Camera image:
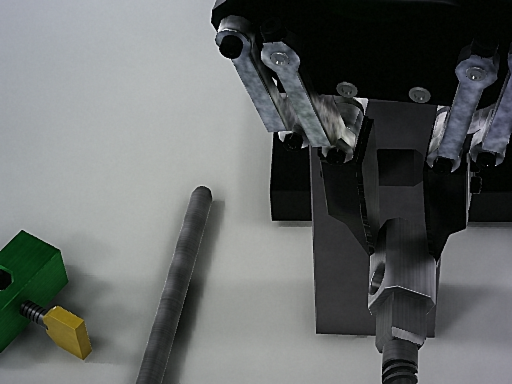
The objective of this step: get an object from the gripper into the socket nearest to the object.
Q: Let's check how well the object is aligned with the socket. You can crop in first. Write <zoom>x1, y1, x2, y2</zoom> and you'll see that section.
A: <zoom>212, 84, 512, 384</zoom>
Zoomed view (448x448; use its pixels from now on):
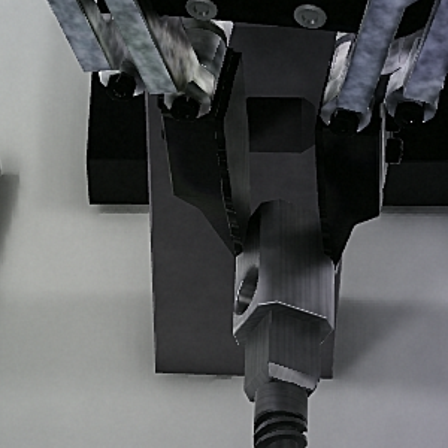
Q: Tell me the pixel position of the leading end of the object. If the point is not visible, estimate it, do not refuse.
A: (285, 229)
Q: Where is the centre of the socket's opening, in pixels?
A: (275, 125)
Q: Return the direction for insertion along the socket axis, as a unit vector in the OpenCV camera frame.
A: [0.08, -0.74, 0.67]
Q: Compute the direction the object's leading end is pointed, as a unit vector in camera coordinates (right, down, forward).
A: [0.10, -0.74, 0.66]
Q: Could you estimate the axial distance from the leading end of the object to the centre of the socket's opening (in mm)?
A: 32.0
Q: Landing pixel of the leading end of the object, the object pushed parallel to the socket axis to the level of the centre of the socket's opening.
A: (286, 125)
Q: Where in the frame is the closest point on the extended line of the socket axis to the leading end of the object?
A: (274, 229)
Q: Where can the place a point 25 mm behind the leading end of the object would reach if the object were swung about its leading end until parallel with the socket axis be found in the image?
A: (284, 318)
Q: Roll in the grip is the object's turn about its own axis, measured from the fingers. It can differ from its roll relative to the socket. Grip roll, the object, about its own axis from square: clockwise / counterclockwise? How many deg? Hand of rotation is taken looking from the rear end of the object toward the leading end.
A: 29 deg clockwise
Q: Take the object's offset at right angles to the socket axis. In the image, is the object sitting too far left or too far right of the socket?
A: Right
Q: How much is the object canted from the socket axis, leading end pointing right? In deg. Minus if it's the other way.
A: +1
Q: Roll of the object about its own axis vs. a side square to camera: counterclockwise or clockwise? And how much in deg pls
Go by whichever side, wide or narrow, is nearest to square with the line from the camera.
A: 26 deg clockwise
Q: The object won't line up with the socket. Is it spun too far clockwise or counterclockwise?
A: It's spun 25° too far clockwise.
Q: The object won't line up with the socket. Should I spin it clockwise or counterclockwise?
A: Spin it 25° counterclockwise.
